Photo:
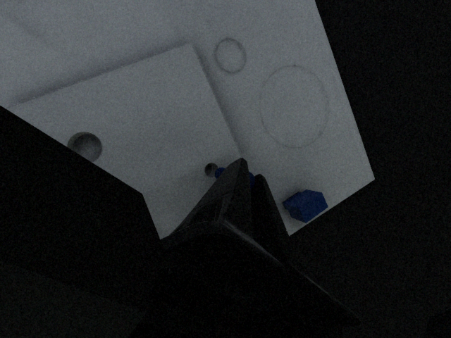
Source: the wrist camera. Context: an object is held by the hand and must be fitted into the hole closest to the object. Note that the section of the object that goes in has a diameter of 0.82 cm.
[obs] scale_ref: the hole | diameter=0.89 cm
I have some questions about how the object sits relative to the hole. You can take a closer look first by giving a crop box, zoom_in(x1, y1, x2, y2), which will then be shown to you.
zoom_in(160, 130, 260, 230)
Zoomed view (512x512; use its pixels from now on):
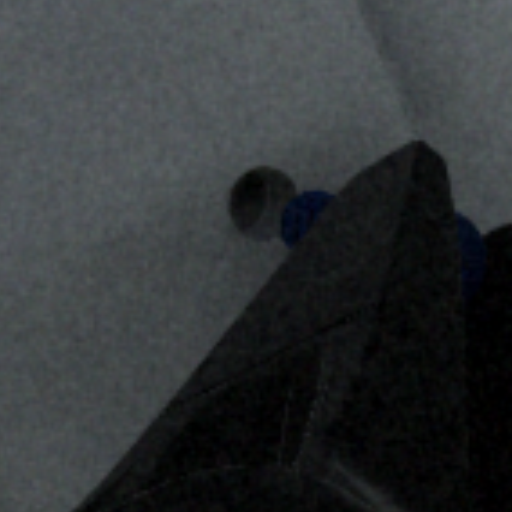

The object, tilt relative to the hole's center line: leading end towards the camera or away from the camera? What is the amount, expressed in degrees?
Hard to tell from this view: somewhere between 36 degrees towards and 8 degrees away. A closer look or another angle would help.

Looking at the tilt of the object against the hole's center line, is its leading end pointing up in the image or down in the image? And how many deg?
Unclear from this view: somewhere between 29 degrees up and 16 degrees down. I'd look again from closer, or from another side.

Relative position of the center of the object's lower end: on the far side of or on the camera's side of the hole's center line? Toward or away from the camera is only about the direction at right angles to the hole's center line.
Far side

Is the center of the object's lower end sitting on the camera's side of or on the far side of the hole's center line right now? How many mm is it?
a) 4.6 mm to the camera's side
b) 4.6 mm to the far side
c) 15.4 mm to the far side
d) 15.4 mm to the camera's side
b

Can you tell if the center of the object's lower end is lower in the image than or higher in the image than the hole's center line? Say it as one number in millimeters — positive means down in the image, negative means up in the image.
1.1
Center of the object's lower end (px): (308, 221)
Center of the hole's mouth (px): (264, 203)
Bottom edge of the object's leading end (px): (300, 254)
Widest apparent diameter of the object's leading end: 67 px
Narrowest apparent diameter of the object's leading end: 57 px
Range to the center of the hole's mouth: 16.7 cm
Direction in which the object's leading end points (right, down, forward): [-0.51, -0.16, 0.84]
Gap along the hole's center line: 4.5 mm
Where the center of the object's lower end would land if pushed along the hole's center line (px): (297, 219)
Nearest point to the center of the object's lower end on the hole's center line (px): (275, 205)
